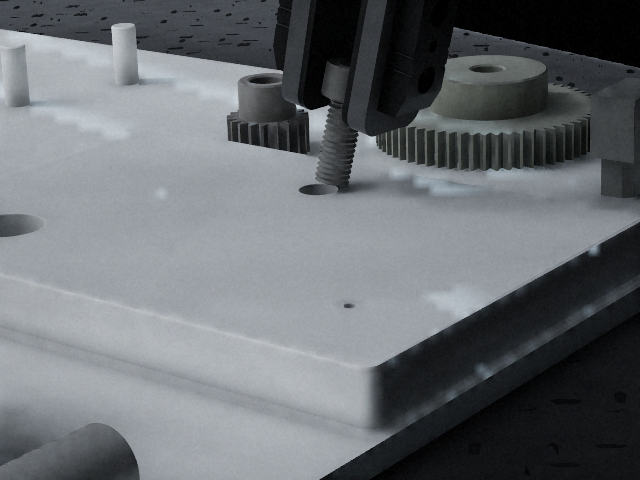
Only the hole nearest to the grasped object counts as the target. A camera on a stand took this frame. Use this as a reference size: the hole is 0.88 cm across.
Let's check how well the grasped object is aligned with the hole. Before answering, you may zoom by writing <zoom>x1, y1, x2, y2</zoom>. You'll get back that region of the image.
<zoom>270, 70, 400, 200</zoom>
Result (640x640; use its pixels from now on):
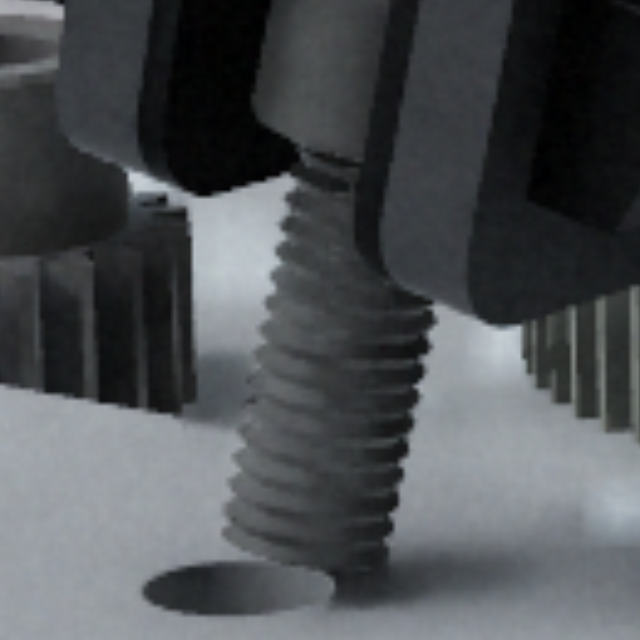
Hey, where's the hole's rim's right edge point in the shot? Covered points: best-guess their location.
x=333, y=583
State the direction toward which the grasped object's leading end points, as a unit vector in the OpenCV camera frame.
[-0.19, 0.94, 0.29]
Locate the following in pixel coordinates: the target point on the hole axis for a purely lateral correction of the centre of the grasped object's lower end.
x=237, y=547
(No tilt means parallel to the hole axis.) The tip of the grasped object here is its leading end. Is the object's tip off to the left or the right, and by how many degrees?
The left, 13°
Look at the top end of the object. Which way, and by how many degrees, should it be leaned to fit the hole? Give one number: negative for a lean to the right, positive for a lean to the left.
+13°
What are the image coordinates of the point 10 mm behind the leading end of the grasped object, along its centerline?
x=342, y=345
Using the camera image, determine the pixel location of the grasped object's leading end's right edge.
x=388, y=561
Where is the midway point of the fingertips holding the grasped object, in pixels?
x=412, y=57
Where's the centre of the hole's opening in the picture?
x=238, y=586
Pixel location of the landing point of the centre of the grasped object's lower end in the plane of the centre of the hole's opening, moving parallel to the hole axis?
x=304, y=584
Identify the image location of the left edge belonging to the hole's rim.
x=143, y=589
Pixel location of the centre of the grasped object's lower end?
x=302, y=545
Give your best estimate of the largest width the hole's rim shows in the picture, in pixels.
188
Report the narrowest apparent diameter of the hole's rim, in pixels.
55
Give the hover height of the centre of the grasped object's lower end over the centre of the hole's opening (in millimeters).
2
